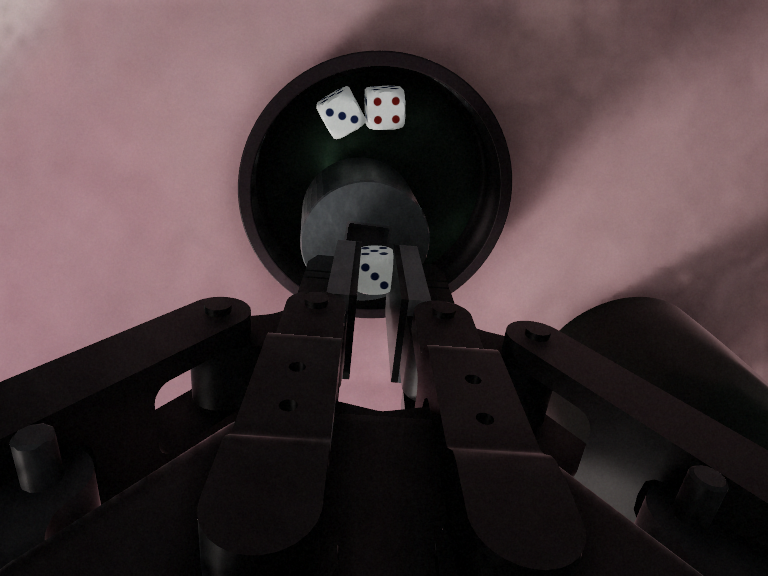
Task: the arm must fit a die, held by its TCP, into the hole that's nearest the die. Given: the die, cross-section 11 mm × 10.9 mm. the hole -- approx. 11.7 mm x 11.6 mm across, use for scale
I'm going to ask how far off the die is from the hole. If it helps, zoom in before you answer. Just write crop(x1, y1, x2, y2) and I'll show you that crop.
crop(320, 210, 450, 340)
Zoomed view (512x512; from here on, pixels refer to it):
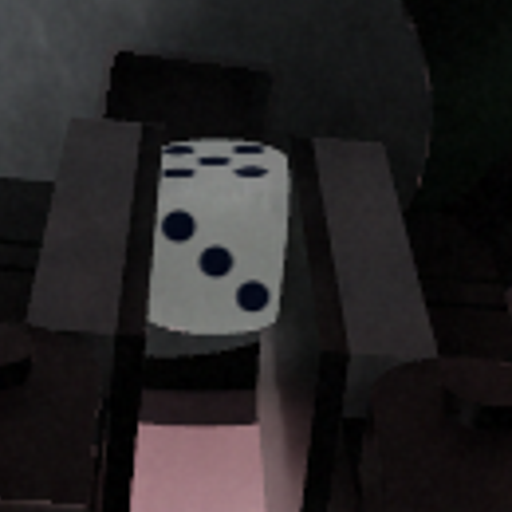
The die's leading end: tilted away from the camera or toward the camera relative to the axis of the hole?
Away
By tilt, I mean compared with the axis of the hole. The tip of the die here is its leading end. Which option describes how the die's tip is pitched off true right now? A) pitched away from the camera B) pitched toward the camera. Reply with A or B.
A
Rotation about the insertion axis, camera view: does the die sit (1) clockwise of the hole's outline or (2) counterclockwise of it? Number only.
2
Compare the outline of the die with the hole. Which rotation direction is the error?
Counterclockwise
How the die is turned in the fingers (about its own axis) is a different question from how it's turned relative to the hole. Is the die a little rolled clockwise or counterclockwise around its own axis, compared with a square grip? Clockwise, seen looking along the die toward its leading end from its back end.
Counterclockwise
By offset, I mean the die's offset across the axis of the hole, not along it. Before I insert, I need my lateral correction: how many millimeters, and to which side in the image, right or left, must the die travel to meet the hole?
1 mm, left
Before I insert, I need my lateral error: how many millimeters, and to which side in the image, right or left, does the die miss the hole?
1 mm, right
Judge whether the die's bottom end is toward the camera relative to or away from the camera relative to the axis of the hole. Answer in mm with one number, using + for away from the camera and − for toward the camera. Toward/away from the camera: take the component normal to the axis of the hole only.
5
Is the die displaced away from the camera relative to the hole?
Yes
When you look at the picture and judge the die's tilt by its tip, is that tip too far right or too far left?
The tip is too far right.
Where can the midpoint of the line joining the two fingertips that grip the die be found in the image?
(212,295)
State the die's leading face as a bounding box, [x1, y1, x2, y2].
[137, 137, 288, 281]
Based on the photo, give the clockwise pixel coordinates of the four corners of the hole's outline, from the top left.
(115,50), (274,72), (244,217), (90,197)
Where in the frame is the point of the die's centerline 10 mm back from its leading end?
(215,257)
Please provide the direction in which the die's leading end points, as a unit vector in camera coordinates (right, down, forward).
[-0.03, -0.37, 0.93]
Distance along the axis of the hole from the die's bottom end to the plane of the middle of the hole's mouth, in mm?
2 mm
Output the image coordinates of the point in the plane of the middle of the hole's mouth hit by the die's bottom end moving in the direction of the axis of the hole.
(210,196)
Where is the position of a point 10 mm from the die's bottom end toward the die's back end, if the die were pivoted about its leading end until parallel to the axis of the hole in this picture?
(228,271)
